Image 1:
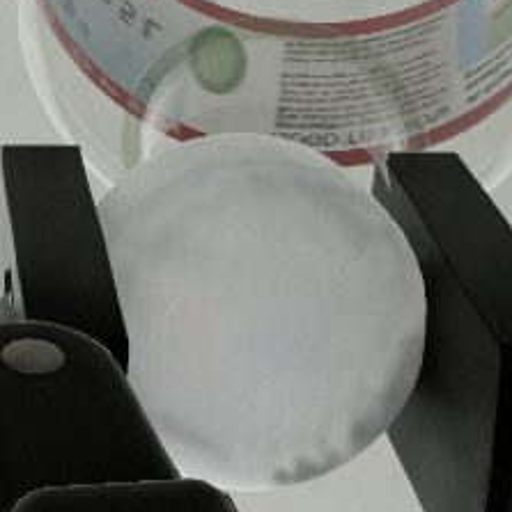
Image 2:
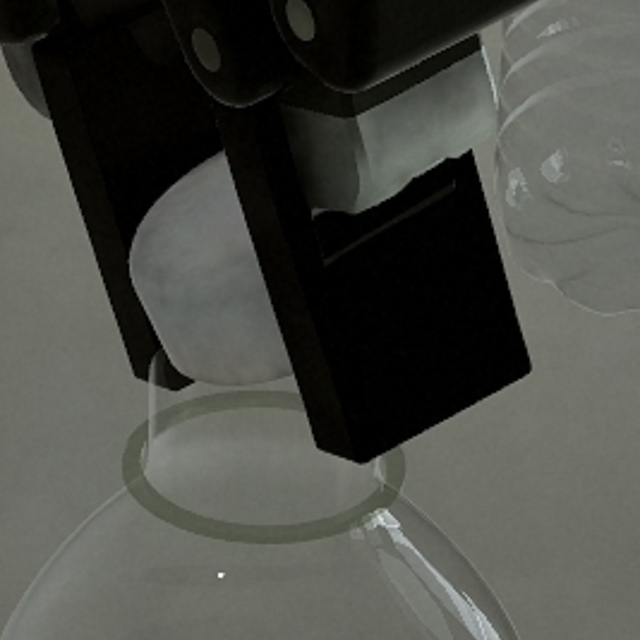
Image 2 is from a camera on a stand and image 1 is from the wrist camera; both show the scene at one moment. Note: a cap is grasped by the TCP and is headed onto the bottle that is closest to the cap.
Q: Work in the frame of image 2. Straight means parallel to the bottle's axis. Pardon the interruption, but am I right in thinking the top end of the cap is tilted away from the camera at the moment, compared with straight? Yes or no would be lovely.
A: No
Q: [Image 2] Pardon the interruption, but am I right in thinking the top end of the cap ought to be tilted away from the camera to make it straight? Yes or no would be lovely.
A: Yes
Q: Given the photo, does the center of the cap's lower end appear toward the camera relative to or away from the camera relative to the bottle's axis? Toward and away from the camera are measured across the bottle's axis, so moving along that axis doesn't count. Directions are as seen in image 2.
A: away
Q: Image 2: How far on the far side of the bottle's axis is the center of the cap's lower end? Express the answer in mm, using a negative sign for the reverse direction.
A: 0.9
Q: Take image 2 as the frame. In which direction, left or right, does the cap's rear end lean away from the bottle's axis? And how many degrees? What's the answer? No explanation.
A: left, 25.7°
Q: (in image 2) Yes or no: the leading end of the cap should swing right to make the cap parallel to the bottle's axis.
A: no
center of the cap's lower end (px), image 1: [233, 294]
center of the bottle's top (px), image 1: [260, 212]
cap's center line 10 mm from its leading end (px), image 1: [254, 328]
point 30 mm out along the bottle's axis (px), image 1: [224, 431]
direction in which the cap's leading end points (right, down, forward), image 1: [0.02, -0.17, 0.98]
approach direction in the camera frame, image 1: [0.27, -0.51, 0.82]
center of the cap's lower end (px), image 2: [303, 295]
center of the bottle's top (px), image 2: [265, 372]
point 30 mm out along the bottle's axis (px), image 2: [272, 97]
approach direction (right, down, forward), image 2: [0.00, 0.89, 0.46]
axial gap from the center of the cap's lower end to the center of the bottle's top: 8.2 mm
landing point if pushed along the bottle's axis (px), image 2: [301, 368]
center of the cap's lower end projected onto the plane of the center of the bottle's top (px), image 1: [242, 241]
